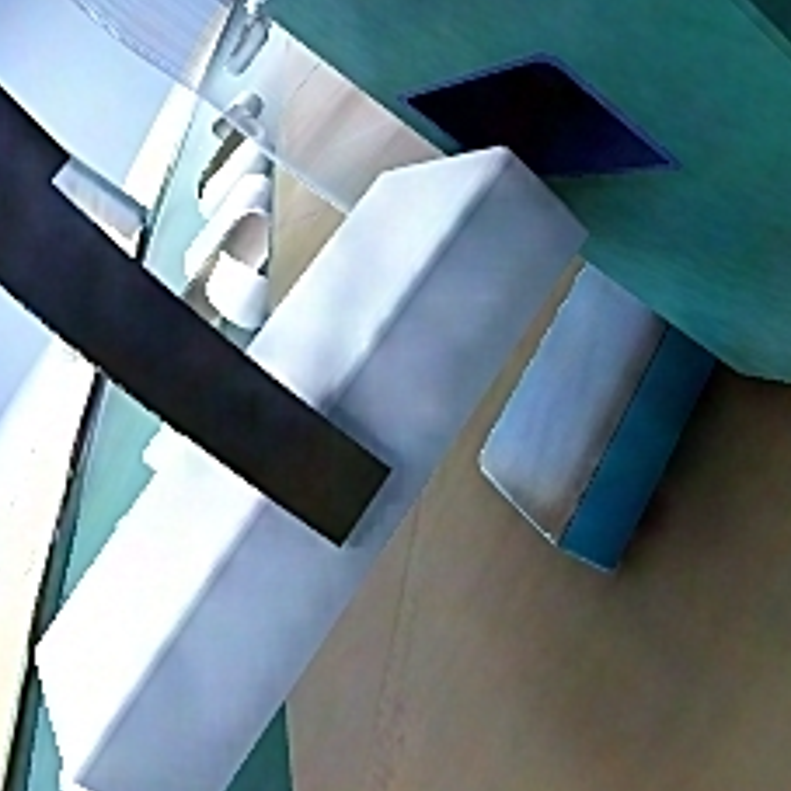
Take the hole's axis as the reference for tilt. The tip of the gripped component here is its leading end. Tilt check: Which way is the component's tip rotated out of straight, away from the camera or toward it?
The tip is rotated 7° away from the camera.
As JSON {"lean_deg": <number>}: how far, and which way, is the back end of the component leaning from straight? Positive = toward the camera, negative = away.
{"lean_deg": 7}
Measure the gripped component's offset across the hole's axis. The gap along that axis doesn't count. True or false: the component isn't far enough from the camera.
False
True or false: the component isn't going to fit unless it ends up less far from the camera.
True
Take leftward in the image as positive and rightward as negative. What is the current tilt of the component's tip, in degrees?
-5°
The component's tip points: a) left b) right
b
